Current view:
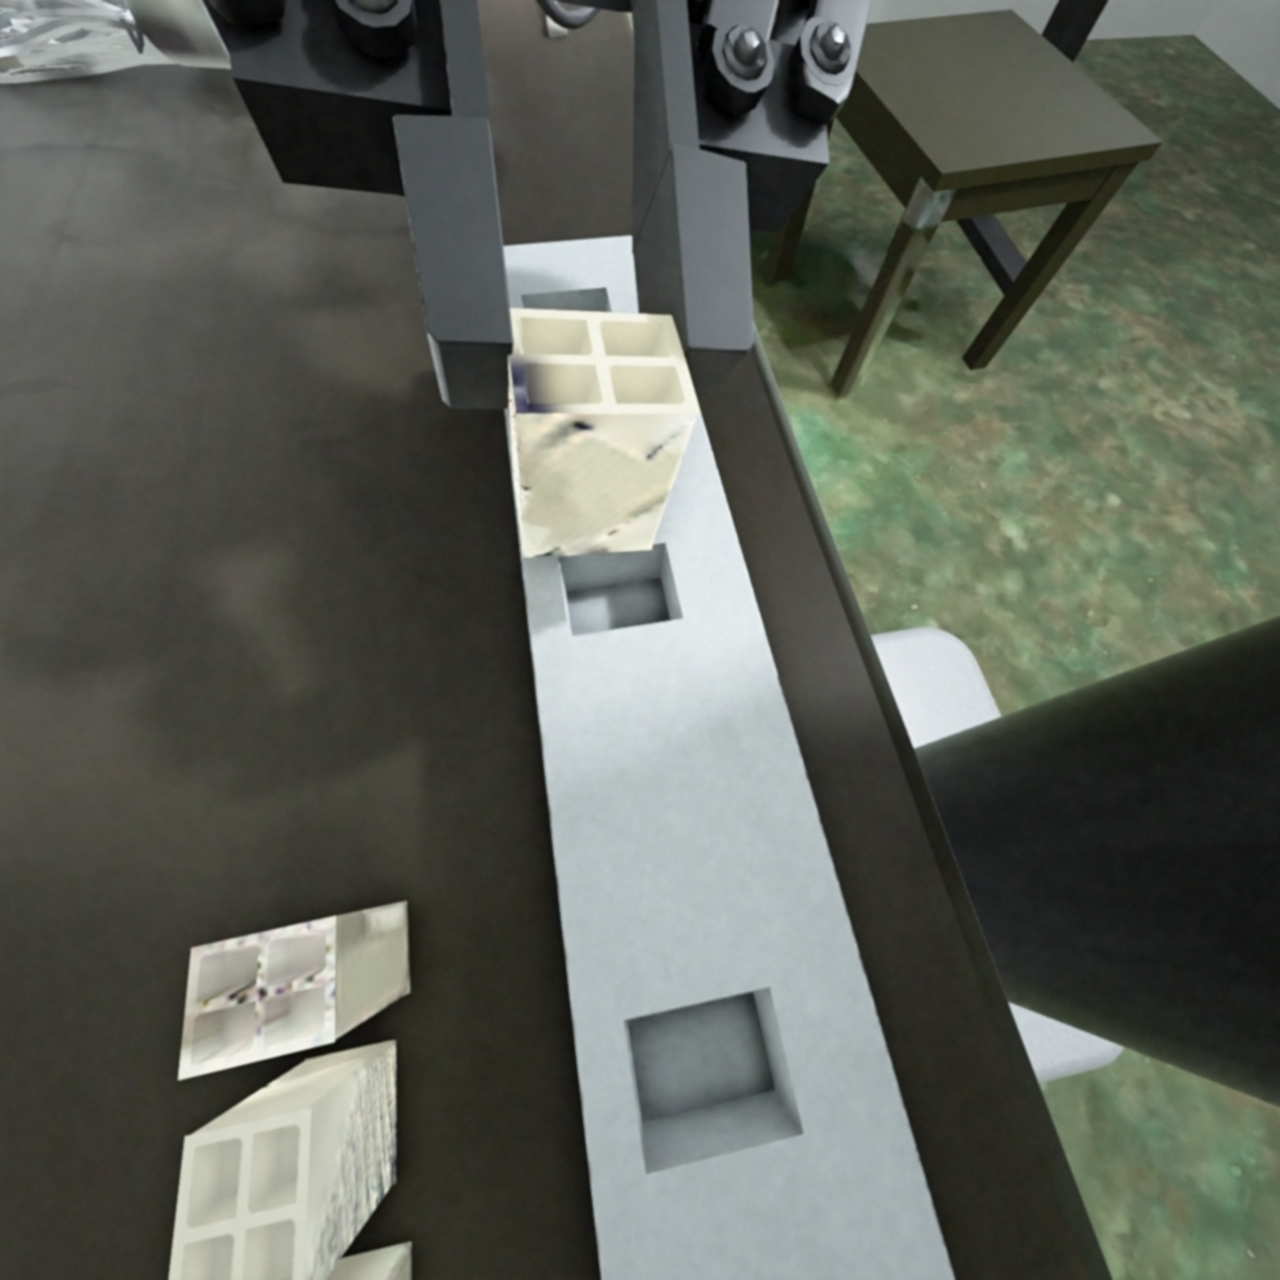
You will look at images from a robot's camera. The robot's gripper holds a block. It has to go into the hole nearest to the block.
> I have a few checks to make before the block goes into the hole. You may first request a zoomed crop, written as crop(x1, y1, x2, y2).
crop(330, 260, 770, 700)
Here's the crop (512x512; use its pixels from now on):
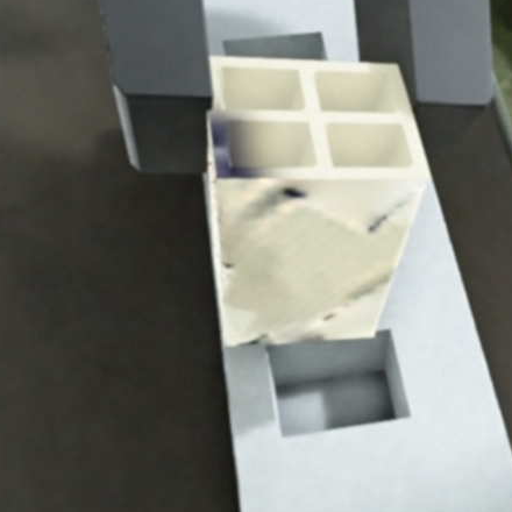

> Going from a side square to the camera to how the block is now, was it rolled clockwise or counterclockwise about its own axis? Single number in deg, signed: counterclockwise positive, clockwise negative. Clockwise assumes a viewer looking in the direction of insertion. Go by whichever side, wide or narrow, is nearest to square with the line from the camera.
14
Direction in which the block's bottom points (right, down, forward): [-0.17, 0.39, 0.91]
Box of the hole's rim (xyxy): [265, 328, 411, 438]
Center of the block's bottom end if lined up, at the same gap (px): (336, 325)
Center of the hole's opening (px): (336, 381)

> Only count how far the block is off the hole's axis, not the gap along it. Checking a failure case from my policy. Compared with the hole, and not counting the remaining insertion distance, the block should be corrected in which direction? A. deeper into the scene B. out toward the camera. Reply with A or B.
B

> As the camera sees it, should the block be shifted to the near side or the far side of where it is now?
the near side

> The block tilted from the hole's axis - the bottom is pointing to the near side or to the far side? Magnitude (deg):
0°

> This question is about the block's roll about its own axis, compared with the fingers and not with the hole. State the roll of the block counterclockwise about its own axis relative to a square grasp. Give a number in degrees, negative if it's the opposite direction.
-1
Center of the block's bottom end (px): (293, 292)

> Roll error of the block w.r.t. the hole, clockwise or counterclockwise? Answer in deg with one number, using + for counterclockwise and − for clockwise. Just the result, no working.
0

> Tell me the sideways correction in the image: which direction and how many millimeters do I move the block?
Right, 4.7 mm

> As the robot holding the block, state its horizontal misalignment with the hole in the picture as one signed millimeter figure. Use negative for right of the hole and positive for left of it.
+4.7 mm
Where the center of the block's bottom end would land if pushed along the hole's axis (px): (300, 352)
